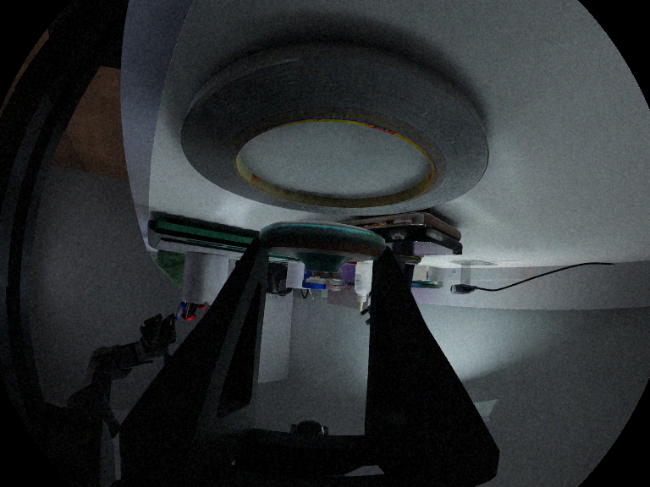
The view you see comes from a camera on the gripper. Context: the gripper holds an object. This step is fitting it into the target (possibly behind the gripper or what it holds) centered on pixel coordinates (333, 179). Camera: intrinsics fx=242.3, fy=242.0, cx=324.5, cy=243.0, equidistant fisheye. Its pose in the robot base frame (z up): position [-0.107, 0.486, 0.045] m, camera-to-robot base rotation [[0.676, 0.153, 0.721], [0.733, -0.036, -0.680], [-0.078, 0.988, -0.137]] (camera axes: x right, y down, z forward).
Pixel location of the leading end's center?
[323, 231]
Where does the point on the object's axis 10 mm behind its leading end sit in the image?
[320, 260]
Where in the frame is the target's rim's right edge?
[425, 190]
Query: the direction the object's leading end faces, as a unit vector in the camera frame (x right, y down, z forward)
[0.08, -0.99, 0.13]
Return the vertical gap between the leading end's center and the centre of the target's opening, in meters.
0.0236
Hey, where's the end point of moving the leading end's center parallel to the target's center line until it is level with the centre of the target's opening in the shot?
[328, 170]
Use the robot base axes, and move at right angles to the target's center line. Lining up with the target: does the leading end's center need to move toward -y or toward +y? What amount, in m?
0.0040 m -y
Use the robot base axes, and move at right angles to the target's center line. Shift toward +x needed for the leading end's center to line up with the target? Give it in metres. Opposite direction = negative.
0.0080
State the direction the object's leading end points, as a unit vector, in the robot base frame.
[0.00, 0.01, -1.00]
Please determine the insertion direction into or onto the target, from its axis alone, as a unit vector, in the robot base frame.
[0.00, 0.00, -1.00]
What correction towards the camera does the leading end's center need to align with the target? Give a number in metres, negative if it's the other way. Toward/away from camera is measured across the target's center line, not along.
-0.0086
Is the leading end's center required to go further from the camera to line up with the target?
Yes
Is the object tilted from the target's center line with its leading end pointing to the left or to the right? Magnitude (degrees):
0 degrees
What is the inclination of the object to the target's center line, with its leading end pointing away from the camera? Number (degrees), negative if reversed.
0
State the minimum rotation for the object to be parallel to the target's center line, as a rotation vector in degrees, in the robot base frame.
[-1, 0, 0]
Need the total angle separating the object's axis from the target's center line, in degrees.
1
